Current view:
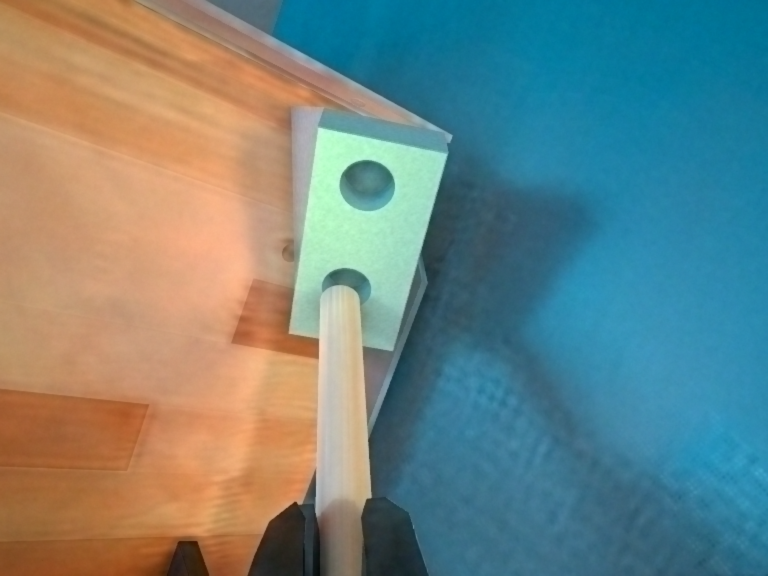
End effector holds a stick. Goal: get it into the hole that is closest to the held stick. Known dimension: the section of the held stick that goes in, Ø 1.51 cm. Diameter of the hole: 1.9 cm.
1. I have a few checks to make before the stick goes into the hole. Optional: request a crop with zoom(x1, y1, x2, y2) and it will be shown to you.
zoom(230, 180, 440, 390)
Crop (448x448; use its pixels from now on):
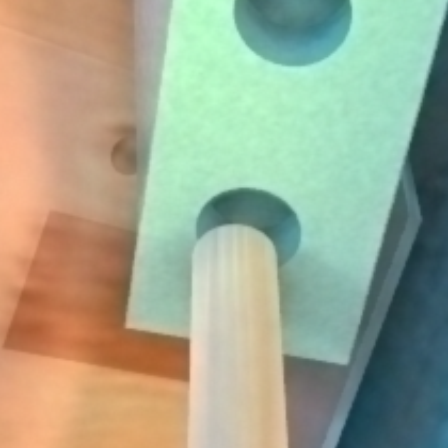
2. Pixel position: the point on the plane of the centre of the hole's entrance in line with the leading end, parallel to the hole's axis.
(235, 249)
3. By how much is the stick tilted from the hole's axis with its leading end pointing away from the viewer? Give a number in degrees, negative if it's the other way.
-3.5
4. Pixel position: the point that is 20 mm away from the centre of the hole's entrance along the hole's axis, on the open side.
(239, 300)
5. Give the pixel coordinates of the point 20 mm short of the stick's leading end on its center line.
(234, 331)
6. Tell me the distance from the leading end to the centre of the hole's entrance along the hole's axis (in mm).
1.8
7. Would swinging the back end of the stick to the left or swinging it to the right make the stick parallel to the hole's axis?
Left
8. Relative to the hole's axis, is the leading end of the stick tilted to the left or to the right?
Left
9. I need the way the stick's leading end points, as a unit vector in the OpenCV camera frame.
[-0.06, -0.62, 0.78]
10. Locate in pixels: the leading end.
(234, 255)
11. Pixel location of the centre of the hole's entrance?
(248, 232)
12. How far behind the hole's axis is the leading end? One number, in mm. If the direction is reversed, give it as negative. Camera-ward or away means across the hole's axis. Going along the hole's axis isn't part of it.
4.3
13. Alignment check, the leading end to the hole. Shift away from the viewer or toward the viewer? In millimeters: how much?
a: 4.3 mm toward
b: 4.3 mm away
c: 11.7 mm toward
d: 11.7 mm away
a
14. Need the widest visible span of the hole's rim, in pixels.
106
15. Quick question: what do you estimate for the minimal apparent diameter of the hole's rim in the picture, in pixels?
86
